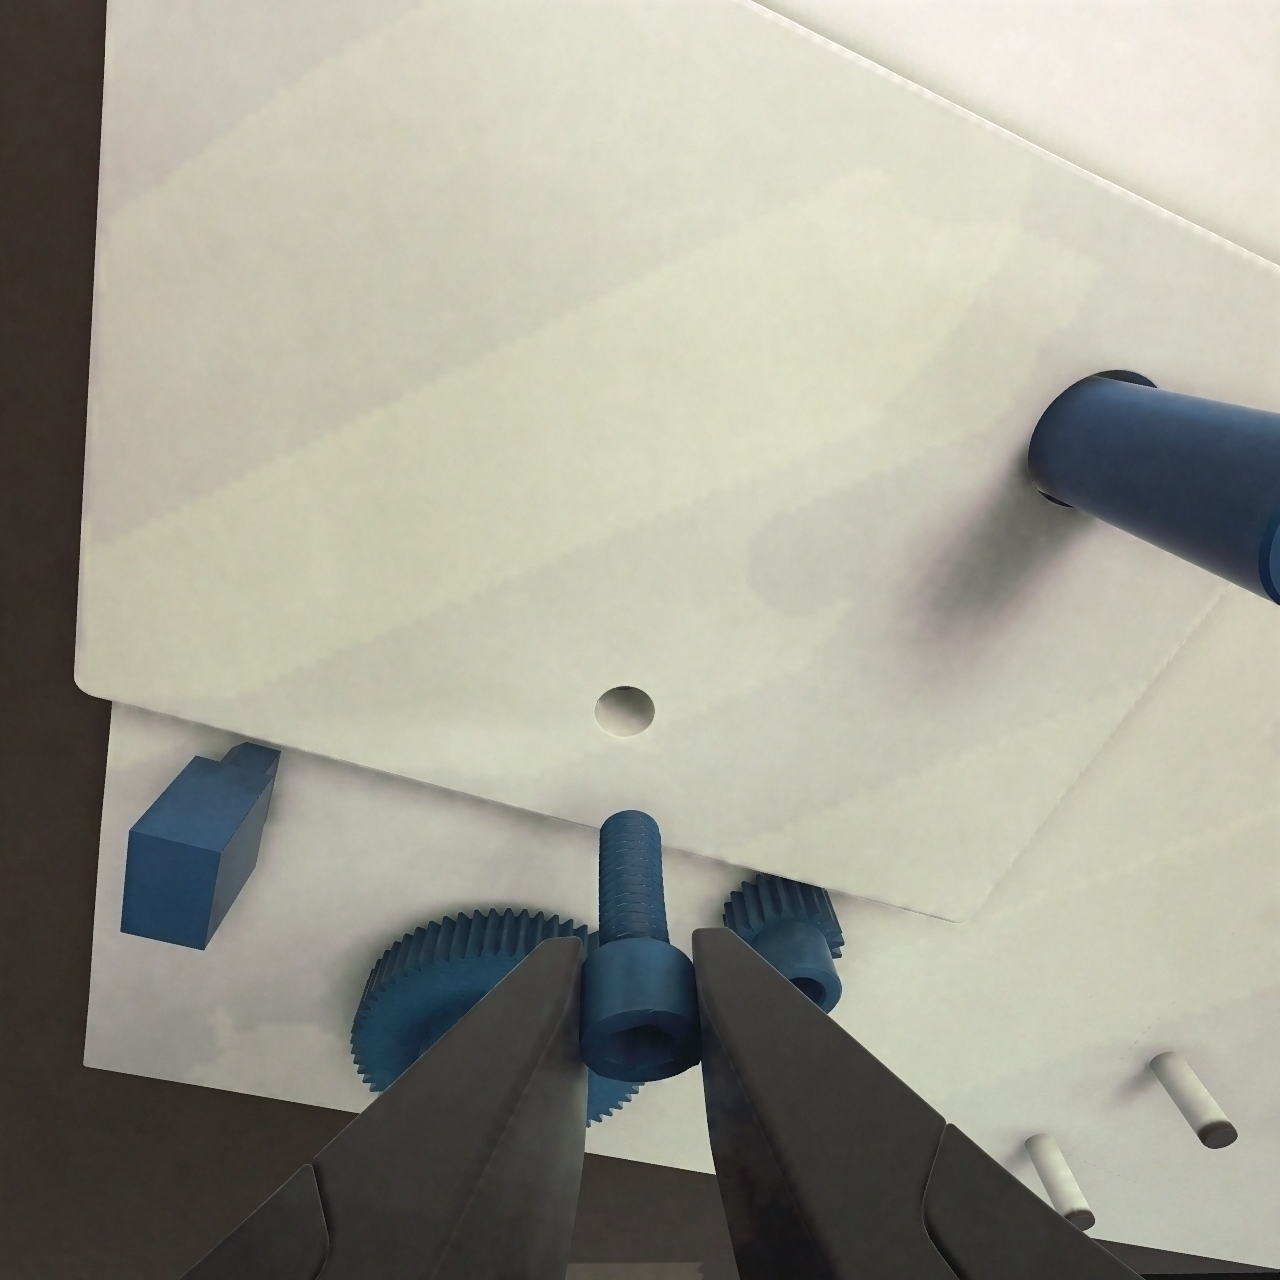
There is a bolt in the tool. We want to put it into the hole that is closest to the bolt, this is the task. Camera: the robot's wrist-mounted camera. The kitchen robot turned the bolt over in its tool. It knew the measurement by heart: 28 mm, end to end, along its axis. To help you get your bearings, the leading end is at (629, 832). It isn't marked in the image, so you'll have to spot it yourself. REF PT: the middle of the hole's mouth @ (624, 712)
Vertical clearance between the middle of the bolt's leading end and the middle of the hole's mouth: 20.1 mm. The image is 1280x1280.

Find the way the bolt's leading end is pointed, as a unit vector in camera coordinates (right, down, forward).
[-0.05, -0.51, 0.86]
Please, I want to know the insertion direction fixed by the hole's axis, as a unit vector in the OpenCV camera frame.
[-0.04, -0.45, 0.89]
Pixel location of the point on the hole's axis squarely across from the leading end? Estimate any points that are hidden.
(628, 798)
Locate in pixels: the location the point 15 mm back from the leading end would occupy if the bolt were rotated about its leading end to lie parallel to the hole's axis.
(633, 925)
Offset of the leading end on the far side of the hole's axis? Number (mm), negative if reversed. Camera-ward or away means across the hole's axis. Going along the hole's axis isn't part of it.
+6
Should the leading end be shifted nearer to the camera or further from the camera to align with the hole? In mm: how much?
Nearer, 6 mm
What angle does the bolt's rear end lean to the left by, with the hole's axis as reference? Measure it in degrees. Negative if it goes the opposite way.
0
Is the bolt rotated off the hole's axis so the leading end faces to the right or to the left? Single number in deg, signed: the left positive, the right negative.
0
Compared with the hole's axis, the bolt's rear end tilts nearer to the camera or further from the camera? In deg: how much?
Further, 4°
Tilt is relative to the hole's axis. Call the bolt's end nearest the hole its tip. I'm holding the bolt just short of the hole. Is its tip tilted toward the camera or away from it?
Toward the camera.
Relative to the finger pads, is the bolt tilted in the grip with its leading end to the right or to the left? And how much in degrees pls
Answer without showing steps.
Left, 1°
